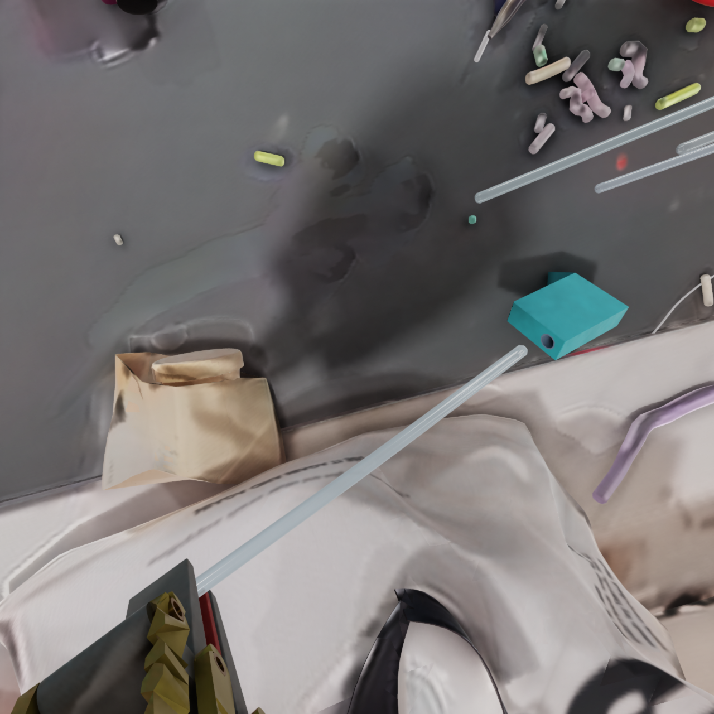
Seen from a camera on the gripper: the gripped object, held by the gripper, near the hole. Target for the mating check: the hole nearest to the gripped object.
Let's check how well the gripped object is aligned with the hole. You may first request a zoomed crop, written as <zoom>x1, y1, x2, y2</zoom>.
<zoom>470, 300, 570, 400</zoom>
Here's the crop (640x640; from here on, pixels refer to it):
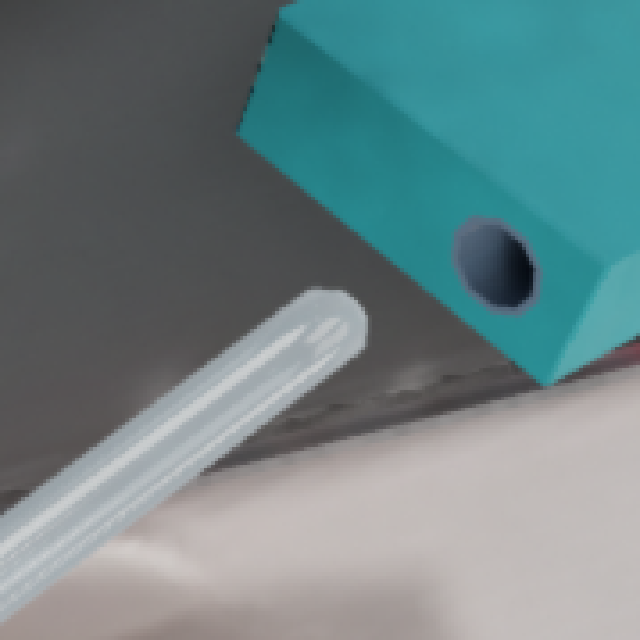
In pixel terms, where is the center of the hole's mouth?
(495,266)
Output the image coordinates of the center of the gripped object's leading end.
(348,310)
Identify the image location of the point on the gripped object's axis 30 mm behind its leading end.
(107,490)
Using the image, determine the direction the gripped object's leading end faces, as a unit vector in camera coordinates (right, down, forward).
[0.80, -0.50, 0.34]
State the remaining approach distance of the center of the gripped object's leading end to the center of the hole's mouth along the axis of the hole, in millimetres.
16.9 mm
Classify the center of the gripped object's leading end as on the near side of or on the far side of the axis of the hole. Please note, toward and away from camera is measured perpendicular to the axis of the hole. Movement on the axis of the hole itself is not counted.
near side
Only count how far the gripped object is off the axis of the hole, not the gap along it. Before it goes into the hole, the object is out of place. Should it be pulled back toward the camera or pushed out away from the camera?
Pushed out
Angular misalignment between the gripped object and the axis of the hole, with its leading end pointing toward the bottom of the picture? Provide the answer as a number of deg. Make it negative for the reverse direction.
-7
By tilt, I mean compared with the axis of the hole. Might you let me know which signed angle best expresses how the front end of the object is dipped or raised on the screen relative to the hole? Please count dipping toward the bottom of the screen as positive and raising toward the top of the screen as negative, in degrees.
-7°
